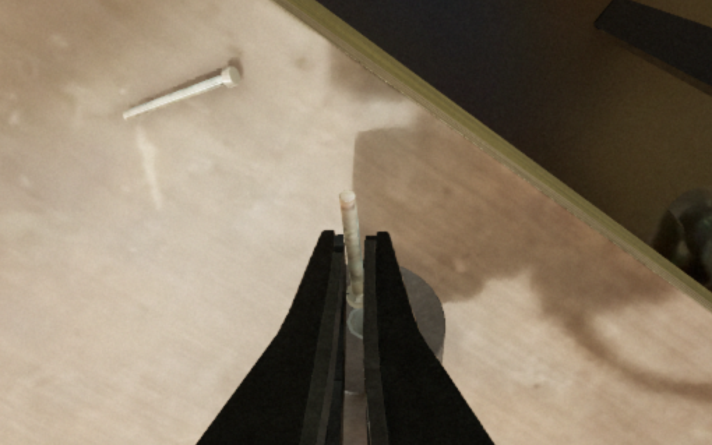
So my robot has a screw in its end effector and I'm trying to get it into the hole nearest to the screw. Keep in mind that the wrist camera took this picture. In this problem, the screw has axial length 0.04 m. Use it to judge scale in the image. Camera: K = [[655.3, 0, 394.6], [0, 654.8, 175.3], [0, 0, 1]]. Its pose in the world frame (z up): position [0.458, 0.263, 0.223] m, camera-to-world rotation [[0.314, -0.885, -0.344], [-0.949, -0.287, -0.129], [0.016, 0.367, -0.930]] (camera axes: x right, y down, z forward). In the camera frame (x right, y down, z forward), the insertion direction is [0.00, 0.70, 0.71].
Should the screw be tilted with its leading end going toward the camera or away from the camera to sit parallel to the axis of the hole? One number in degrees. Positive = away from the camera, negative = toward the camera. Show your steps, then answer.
If it were straight, the screw would be seen about 34° from end-on
It's seen about 32° from end-on
Its rear end leans 34 - 32 = 2° toward the camera, so its leading end points away from the camera
=> -2
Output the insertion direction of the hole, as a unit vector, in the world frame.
[-0.87, -0.30, -0.40]
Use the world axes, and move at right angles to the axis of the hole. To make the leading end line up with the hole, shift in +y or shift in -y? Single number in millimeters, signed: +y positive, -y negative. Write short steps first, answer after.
Move right ≈ 1.9 mm, along [0.35, -0.93, -0.07]
Move away from the camera ≈ 6.2 mm, along [0.36, 0.20, -0.91]
y: 1.9 × -0.93 + 6.2 × 0.2 = -0.5 mm
=> -0.5
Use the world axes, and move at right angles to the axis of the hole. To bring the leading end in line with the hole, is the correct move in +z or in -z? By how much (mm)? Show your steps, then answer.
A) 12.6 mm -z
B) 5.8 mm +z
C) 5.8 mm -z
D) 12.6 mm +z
Move right ≈ 1.9 mm, along [0.35, -0.93, -0.07]
Move away from the camera ≈ 6.2 mm, along [0.36, 0.20, -0.91]
z: 1.9 × -0.07 + 6.2 × -0.91 = -5.8 mm
=> C
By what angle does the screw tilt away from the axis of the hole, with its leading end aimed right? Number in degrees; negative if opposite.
1
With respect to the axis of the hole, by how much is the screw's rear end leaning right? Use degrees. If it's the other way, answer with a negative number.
-1
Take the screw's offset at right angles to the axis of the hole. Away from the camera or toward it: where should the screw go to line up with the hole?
Away from it
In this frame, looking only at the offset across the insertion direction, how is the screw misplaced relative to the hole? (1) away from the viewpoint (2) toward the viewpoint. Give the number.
2
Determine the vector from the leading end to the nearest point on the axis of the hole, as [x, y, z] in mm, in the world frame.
[2.9, -0.6, -5.8]
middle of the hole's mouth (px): (368, 321)
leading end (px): (359, 298)
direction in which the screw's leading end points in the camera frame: [0.03, 0.67, 0.74]
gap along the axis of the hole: 21.0 mm
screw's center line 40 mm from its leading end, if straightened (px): (351, 190)
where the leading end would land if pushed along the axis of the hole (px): (362, 341)
